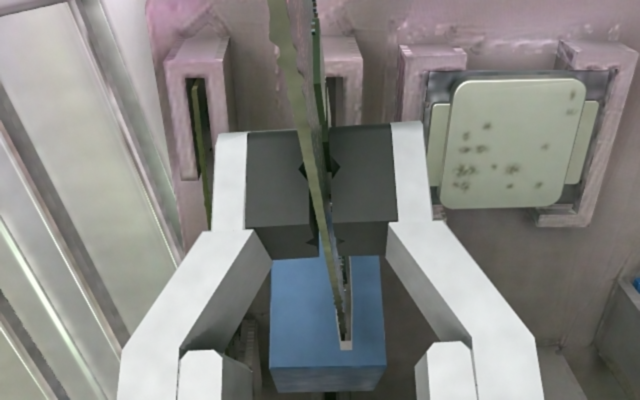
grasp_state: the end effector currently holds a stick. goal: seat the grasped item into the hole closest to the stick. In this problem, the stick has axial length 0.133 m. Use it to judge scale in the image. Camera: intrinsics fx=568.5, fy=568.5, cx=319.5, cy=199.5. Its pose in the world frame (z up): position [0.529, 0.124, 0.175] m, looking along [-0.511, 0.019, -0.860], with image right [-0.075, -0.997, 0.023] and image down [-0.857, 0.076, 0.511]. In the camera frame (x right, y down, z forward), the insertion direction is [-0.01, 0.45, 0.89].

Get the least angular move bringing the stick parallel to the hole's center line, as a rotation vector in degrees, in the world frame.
[3, 1, -4]
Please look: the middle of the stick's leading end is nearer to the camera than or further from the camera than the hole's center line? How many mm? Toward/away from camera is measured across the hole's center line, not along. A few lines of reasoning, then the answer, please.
Leading end at [342, 277], hole at [343, 284]
Gap along the axis ≈ 5.6 mm
Pushed straight in, it lands at [341, 284]
Its miss has a component of 0.5 px further from the camera
Scale that way ≈ 3.4 px/mm
Offset = 0.5 / 3.4 = 0.1 mm
=> further, 0.1 mm
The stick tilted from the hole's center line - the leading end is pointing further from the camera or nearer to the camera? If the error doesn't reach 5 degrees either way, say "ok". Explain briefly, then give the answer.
If it were straight, the stick would be seen about 19° from end-on
It's seen about 18° from end-on
Its rear end leans 19 - 18 = 1° nearer to the camera, so its leading end points further from the camera
=> ok
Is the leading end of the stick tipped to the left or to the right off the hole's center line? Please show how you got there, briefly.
Leading end at [342, 277]
50 mm back along its center line: [329, 196]
If it were straight, that would be at [353, 192]
The difference has a component of 22.8 px to the left
At about 5.15 px/mm, that's 22.8 / 5.15 = 4.4 mm
Its rear end leans asin(4.4 / 50) = 5° that way, so its leading end points to the right
=> right
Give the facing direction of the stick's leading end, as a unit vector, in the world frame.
[-0.84, -0.03, -0.54]
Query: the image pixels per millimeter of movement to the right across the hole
3.6
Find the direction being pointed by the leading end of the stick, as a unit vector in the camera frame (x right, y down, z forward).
[0.08, 0.44, 0.90]
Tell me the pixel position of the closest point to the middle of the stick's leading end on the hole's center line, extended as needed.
[344, 278]
